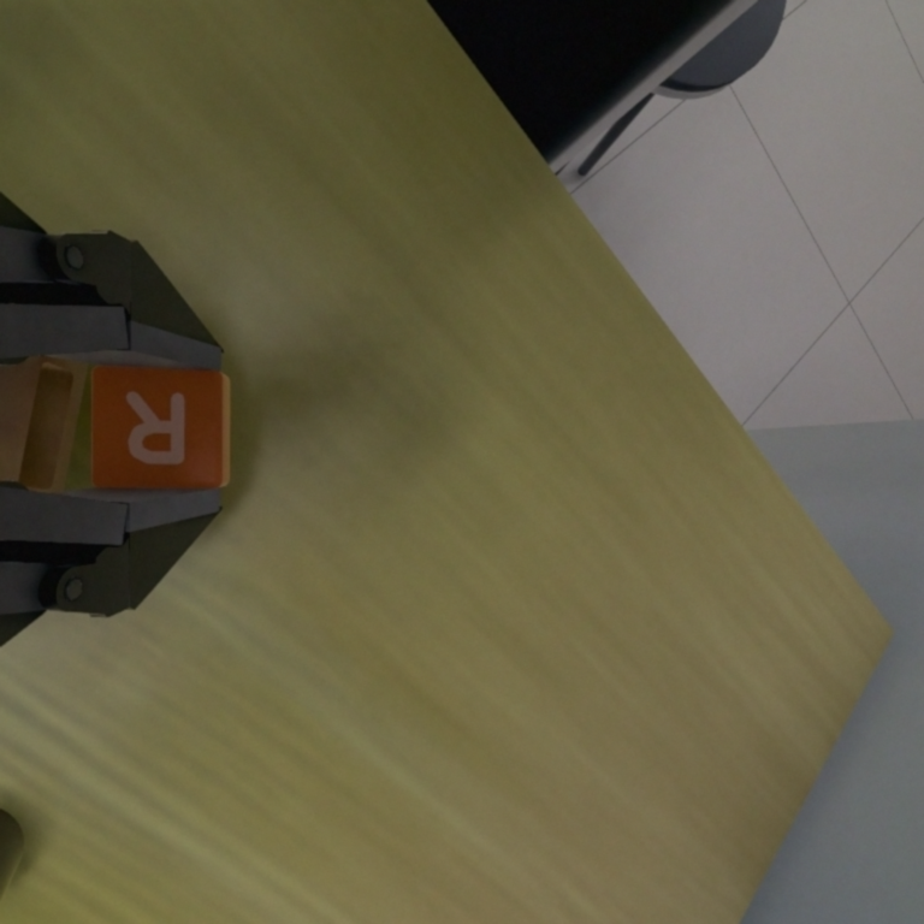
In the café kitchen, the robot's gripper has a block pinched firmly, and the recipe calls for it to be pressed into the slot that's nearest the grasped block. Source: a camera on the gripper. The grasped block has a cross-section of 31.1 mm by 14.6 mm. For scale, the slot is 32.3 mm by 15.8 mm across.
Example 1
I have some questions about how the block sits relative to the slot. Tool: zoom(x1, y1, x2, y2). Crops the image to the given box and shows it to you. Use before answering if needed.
zoom(0, 280, 370, 650)
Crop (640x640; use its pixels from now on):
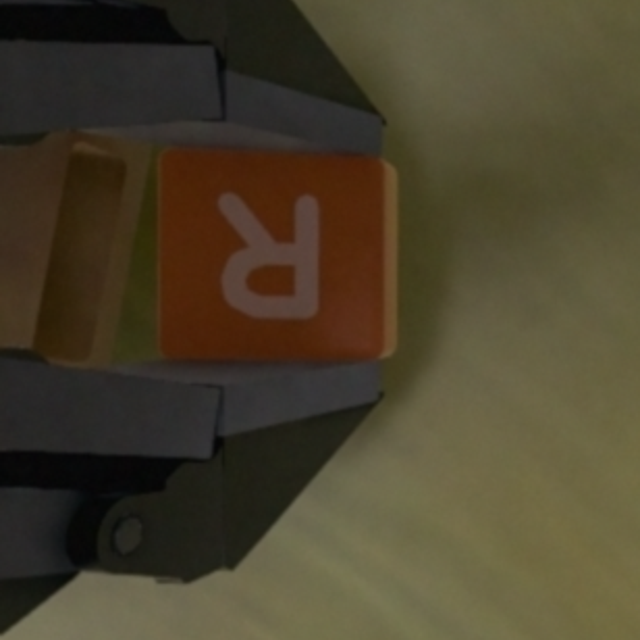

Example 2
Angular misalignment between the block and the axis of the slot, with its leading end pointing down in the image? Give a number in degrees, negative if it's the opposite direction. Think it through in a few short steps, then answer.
Leading end at [172, 255]
30 mm back along its center line: [383, 259]
If it were straight, that would be at [377, 287]
The difference has a component of 28.7 px up in the image
At about 6.47 px/mm, that's 28.7 / 6.47 = 4.4 mm
Its tail end leans asin(4.4 / 30) = 8° that way, so its leading end points down in the image
Answer: 8

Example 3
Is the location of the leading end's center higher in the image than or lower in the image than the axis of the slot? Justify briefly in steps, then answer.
Leading end at [172, 255], slot at [81, 255]
Gap along the axis ≈ 12.8 mm
Pushed straight in, it lands at [82, 241]
Its miss has a component of 13.8 px up in the image
Scale that way ≈ 6.74 px/mm
Offset = 13.8 / 6.74 = 2.0 mm
Answer: Higher

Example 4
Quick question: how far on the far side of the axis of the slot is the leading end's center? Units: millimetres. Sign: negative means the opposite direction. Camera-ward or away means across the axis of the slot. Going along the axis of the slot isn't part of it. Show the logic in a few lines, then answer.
Leading end at [172, 255], slot at [81, 255]
Gap along the axis ≈ 12.8 mm
Pushed straight in, it lands at [82, 241]
Its miss has a component of 1.8 px towards the camera
Scale that way ≈ 3.78 px/mm
Offset = 1.8 / 3.78 = 0.5 mm
Answer: -0.5

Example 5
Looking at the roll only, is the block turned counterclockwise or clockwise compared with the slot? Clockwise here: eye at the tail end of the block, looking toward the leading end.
Counterclockwise

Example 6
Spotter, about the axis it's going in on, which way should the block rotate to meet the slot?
Clockwise

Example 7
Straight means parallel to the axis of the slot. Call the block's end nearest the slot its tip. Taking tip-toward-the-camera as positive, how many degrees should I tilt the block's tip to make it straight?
-5 degrees

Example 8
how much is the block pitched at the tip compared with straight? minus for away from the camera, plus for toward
+5°

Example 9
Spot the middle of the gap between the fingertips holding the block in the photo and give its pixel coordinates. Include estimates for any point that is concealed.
[296, 257]

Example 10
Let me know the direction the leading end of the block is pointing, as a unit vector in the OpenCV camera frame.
[-0.98, -0.01, -0.21]

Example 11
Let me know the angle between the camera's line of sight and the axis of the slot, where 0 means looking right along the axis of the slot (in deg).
62

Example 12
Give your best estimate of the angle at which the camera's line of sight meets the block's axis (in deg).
71
